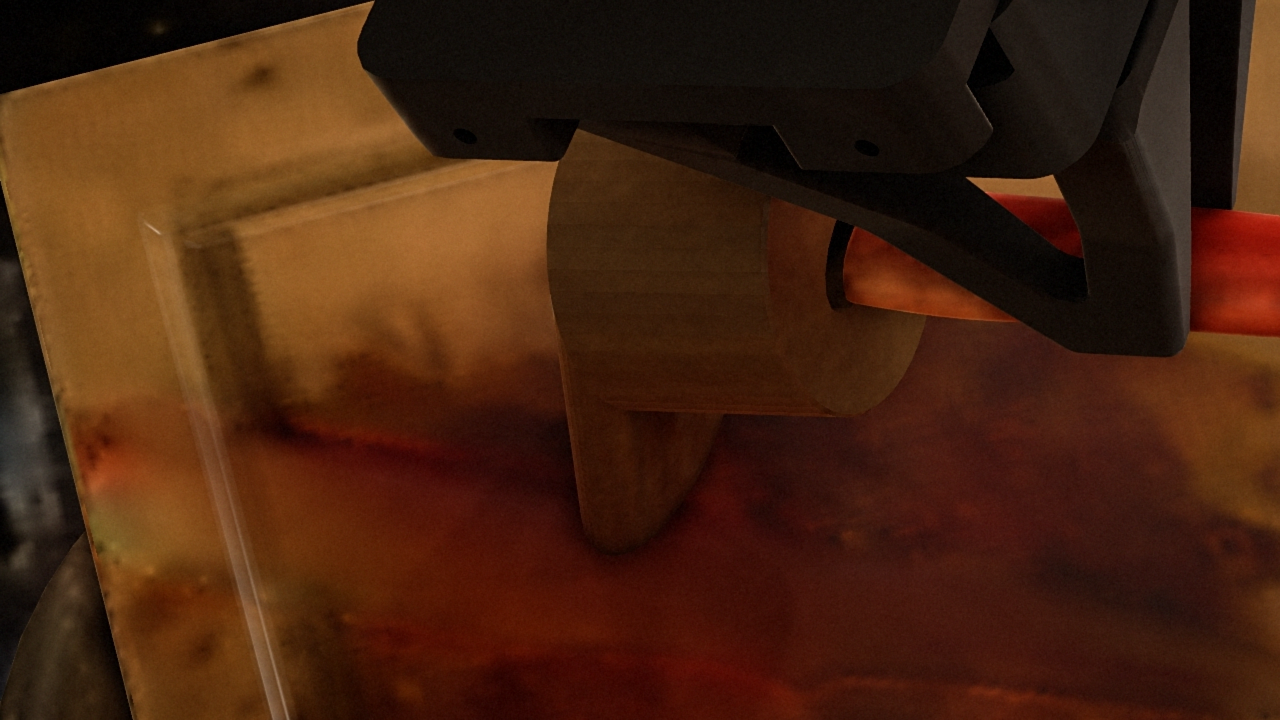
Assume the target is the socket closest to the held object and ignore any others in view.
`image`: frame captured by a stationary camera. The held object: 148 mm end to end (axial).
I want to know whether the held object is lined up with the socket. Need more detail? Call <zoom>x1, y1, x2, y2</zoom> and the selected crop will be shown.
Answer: <zoom>640, 0, 1280, 640</zoom>
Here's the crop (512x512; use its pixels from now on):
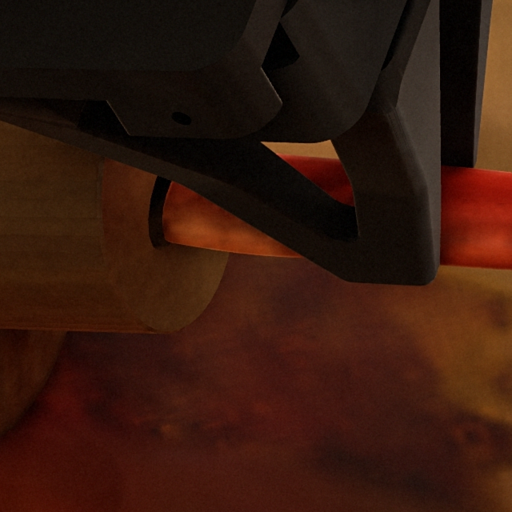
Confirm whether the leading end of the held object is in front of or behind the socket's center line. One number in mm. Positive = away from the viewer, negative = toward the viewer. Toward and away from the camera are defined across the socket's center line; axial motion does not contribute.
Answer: 0.2
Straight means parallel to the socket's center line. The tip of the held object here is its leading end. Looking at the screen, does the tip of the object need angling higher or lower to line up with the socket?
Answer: Lower
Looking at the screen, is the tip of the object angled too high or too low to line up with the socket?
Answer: Too high
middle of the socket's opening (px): (170, 196)
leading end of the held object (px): (175, 196)
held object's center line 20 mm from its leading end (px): (298, 205)
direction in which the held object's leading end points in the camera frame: [-0.85, -0.07, 0.52]
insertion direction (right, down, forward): [-0.85, -0.02, 0.53]
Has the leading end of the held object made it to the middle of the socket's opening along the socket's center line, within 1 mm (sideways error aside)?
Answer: yes
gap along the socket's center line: 0.6 mm
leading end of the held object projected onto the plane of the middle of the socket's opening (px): (171, 196)
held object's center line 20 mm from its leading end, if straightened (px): (297, 198)
